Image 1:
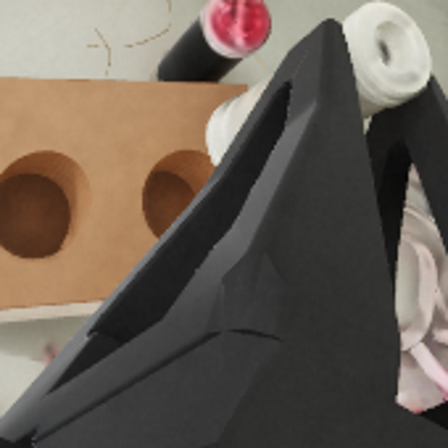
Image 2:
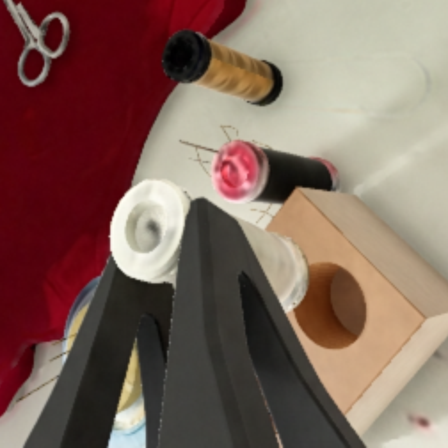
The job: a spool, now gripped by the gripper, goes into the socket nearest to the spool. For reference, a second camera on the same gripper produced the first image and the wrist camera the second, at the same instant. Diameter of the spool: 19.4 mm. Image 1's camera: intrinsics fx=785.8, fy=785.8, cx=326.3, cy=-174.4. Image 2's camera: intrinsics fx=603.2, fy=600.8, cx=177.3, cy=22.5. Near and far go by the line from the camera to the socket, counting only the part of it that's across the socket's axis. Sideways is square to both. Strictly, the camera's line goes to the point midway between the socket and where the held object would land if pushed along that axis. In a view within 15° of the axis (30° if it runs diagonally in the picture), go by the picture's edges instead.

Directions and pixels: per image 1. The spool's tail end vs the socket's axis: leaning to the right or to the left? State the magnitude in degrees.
10.0° right

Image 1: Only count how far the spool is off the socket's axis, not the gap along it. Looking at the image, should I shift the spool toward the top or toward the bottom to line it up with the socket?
Shift it toward the bottom of the image.

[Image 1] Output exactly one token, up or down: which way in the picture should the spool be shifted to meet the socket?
down

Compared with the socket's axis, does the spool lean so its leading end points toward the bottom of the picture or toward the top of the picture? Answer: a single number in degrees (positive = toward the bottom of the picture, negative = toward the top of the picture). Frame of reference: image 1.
6.1

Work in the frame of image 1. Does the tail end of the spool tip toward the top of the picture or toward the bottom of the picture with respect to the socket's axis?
up

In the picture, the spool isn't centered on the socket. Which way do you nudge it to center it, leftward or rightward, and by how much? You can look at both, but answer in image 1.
Leftward, 4.3 mm

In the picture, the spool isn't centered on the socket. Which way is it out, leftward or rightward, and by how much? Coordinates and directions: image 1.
Rightward, 4.3 mm
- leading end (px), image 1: [241, 142]
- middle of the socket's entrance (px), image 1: [187, 197]
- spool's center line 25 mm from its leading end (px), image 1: [301, 105]
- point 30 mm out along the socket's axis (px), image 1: [228, 172]
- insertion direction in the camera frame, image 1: [-0.43, 0.53, 0.73]
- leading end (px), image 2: [276, 274]
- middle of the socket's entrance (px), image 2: [327, 304]
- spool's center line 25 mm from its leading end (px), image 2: [227, 256]
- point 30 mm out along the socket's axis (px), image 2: [273, 313]
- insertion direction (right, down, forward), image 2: [0.63, 0.27, 0.73]
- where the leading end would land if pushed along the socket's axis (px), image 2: [320, 270]
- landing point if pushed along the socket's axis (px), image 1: [206, 165]

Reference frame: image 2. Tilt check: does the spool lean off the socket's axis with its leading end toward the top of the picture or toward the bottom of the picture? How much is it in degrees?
10.4° down

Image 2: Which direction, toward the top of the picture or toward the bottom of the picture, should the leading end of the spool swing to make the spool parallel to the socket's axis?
up
